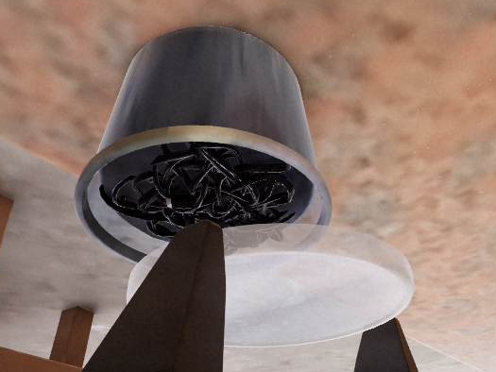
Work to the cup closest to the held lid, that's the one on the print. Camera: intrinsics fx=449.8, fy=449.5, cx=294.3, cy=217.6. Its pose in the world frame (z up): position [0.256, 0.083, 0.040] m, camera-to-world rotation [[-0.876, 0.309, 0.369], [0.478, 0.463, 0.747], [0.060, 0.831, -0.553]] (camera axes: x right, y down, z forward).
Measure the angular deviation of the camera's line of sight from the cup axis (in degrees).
57 degrees
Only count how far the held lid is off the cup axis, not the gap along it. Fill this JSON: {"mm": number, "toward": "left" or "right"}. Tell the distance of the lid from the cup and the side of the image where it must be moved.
{"mm": 19.8, "toward": "left"}
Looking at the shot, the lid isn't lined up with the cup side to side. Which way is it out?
Right
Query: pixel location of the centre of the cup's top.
x=208, y=223
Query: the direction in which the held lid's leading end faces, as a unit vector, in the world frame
[-0.03, -0.05, -1.00]
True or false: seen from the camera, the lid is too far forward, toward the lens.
False
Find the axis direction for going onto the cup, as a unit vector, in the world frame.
[0.00, 0.00, -1.00]
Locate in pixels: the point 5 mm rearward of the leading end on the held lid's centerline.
x=273, y=306
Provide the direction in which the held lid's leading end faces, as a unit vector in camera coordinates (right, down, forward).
[-0.06, -0.86, 0.50]
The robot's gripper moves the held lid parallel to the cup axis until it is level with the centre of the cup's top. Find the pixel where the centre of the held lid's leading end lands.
x=270, y=228
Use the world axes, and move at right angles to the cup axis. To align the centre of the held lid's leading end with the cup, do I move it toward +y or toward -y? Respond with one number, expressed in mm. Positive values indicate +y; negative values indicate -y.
-13.7
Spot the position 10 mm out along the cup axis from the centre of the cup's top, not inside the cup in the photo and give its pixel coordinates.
x=207, y=250
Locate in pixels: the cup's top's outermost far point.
x=214, y=278
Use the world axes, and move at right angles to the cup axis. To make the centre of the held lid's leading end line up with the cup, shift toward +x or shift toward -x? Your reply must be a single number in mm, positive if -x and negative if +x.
-14.6
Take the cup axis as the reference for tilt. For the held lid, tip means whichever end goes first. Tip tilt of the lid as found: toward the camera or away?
As found, the tip is tilted 3° toward the camera.
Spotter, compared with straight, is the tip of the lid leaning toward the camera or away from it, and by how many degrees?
Toward the camera, 3°
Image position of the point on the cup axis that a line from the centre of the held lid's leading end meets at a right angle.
x=205, y=287
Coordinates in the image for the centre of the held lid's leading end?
x=272, y=290
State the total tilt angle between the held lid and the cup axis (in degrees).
3 degrees
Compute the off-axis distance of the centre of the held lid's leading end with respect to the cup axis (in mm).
20.0 mm
